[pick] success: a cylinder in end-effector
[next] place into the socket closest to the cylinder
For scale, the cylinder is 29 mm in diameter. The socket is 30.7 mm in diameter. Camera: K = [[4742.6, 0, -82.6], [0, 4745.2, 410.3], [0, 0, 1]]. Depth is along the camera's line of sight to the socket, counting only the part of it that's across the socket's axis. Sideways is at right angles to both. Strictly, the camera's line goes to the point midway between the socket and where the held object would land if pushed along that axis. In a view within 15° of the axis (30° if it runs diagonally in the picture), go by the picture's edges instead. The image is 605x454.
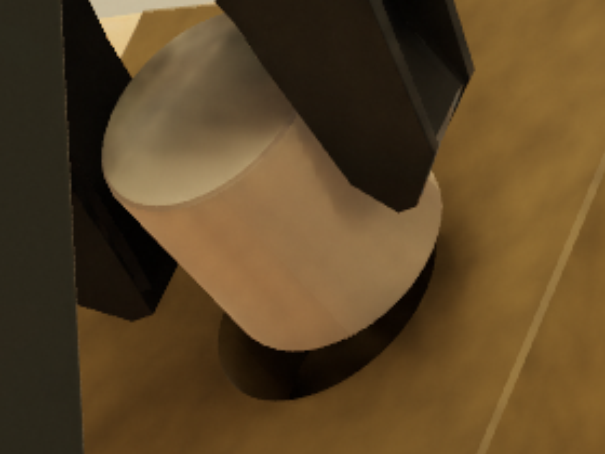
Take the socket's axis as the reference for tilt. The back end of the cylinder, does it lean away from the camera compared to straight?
No

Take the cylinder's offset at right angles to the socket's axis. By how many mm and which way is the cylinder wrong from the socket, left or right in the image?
4.7 mm right

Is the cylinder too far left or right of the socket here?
right

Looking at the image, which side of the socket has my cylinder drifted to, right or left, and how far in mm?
Right, 4.7 mm
